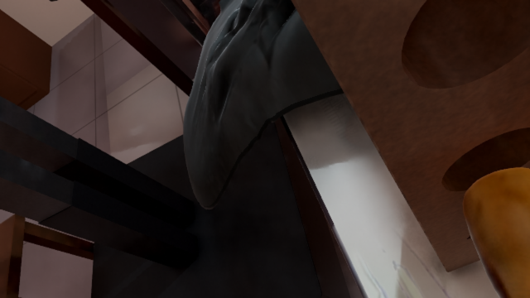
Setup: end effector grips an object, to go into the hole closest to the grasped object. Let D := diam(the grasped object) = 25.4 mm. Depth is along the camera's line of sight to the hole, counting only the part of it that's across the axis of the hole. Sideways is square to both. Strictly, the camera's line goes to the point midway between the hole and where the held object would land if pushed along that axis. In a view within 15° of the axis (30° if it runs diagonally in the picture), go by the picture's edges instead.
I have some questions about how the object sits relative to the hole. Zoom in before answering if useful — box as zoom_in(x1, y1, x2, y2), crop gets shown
zoom_in(340, 90, 530, 280)
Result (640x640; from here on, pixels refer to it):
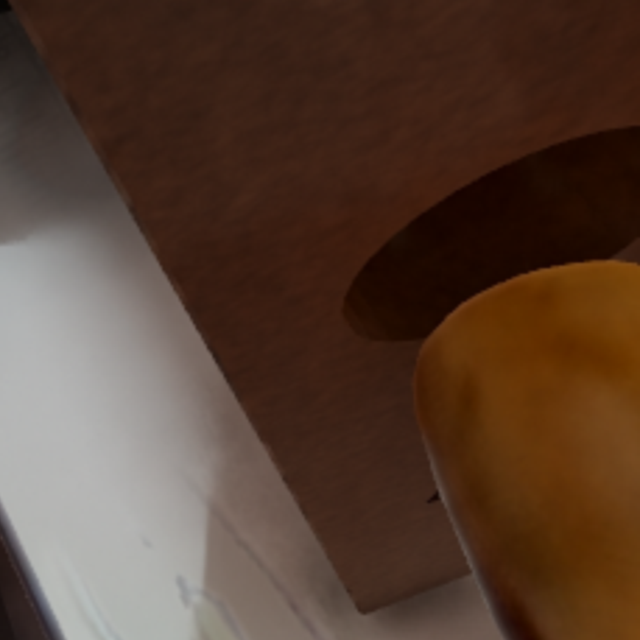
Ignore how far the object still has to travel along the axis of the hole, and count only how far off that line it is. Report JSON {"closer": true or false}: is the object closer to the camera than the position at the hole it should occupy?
{"closer": false}
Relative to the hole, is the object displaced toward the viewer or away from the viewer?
Away from the viewer
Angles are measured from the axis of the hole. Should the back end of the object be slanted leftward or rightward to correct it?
It should be slanted rightward.
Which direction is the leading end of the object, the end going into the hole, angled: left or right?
right
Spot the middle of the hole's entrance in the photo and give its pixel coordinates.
(513, 244)
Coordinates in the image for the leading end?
(538, 293)
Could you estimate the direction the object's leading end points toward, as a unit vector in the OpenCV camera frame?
[-0.06, -0.84, 0.53]
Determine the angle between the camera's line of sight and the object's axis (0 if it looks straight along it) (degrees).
68
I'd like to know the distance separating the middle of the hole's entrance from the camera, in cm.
13.3 cm
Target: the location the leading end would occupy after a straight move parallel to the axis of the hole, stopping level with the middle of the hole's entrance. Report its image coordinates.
(511, 256)
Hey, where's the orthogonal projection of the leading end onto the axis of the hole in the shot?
(540, 281)
